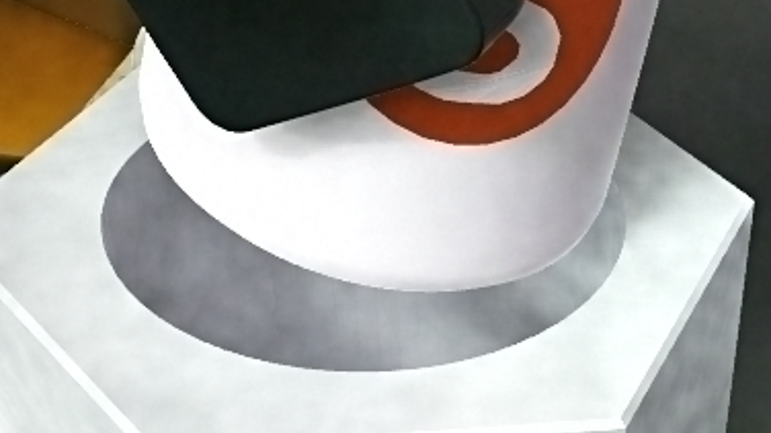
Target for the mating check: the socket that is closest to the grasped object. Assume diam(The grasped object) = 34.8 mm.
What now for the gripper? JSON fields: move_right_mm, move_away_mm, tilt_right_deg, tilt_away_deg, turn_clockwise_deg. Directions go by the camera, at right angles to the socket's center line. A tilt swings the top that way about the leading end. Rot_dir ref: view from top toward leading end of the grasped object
{"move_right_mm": -0.6, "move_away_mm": -0.6, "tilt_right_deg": -13, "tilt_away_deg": 4, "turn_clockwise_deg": 0}

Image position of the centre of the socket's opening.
[373, 208]

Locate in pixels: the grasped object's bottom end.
[378, 157]

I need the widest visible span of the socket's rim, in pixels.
525 px

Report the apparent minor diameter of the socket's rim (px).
294 px

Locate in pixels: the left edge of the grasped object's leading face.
[145, 119]

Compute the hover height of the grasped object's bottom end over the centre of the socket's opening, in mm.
4.4 mm

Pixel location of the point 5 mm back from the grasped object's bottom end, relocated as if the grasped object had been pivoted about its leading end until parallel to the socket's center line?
[374, 101]

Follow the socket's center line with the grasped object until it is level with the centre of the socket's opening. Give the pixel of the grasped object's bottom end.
[381, 203]
